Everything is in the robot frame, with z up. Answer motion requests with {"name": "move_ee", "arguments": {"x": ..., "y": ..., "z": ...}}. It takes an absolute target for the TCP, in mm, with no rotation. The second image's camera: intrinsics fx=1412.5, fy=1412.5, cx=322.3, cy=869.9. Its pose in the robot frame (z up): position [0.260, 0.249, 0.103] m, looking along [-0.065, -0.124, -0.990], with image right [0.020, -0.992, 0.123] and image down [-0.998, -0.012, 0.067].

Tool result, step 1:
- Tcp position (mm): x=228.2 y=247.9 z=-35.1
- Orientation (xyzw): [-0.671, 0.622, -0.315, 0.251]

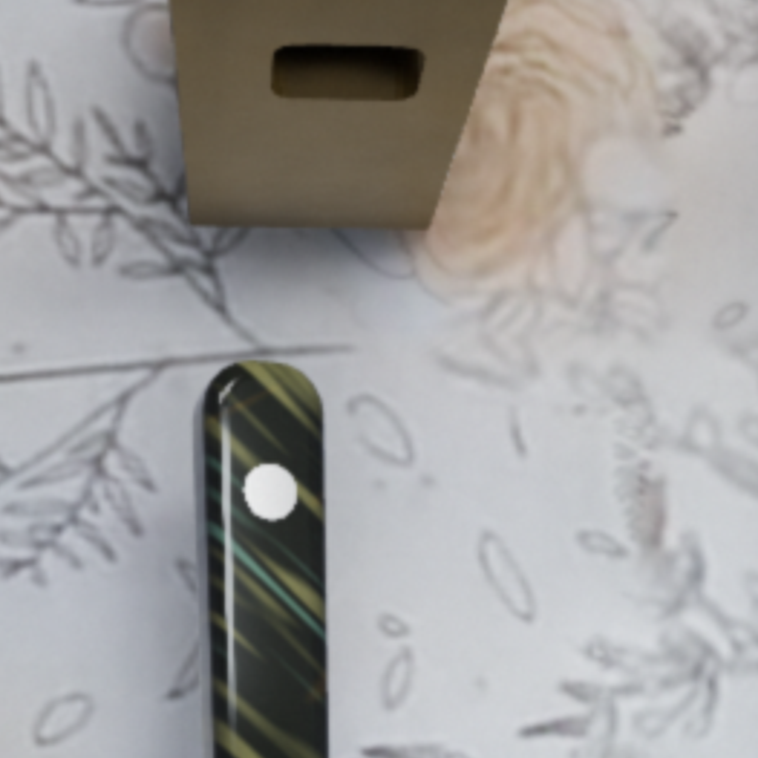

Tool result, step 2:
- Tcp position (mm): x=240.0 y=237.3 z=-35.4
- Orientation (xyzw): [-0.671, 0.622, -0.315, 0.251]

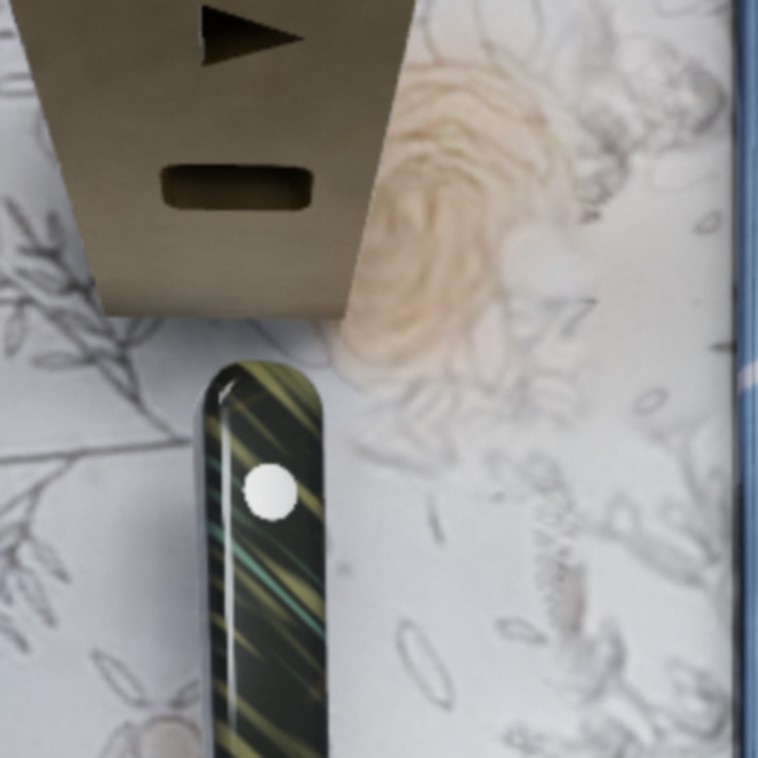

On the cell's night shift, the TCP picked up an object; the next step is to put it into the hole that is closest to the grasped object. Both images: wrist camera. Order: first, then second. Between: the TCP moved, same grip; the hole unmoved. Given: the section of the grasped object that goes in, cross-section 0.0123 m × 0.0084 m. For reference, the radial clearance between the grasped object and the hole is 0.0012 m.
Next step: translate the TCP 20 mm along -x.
{"name": "move_ee", "arguments": {"x": 220.0, "y": 237.3, "z": -35.4}}
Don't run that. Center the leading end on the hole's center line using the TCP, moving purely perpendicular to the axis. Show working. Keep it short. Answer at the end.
Now at x=240.0 y=237.3 z=-35.4
Move by x=-0.1 y=1.8 z=1.5
x: 240.0 - 0.1 = 239.9
y: 237.3 + 1.8 = 239.1
z: -35.4 + 1.5 = -33.9
So: {"name": "move_ee", "arguments": {"x": 239.9, "y": 239.1, "z": -33.9}}
